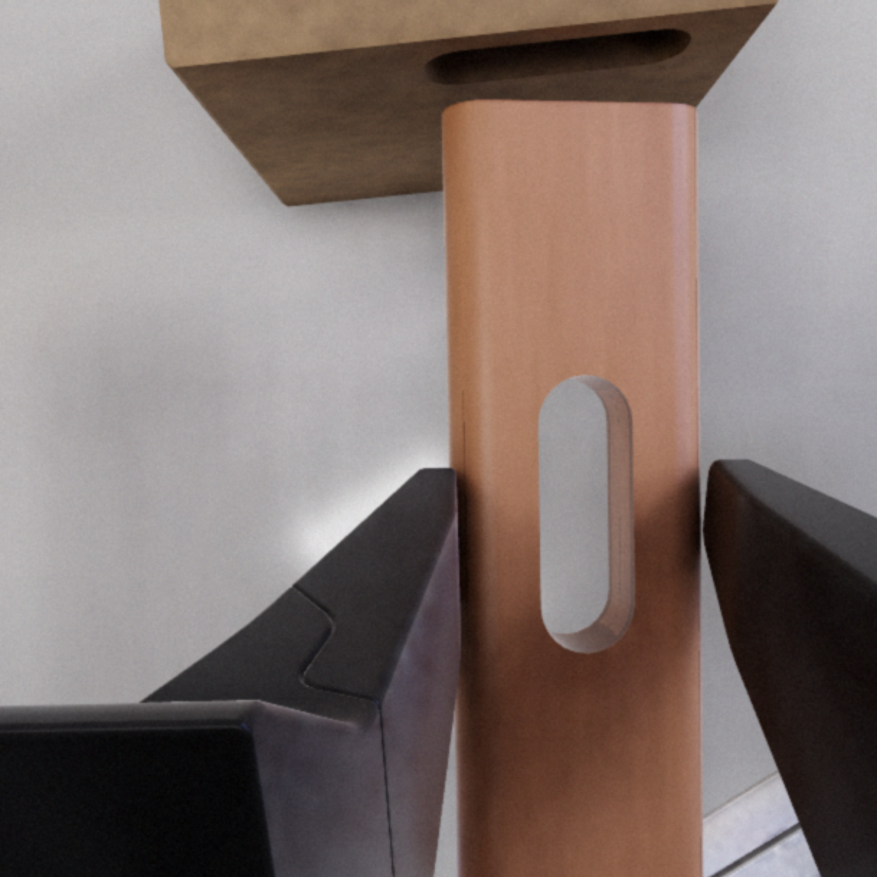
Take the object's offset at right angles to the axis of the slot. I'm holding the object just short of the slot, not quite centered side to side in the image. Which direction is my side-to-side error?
Rightward.
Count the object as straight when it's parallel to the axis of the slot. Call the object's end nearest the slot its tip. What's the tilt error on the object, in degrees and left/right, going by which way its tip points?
4° right
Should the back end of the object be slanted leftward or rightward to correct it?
It should be slanted rightward.
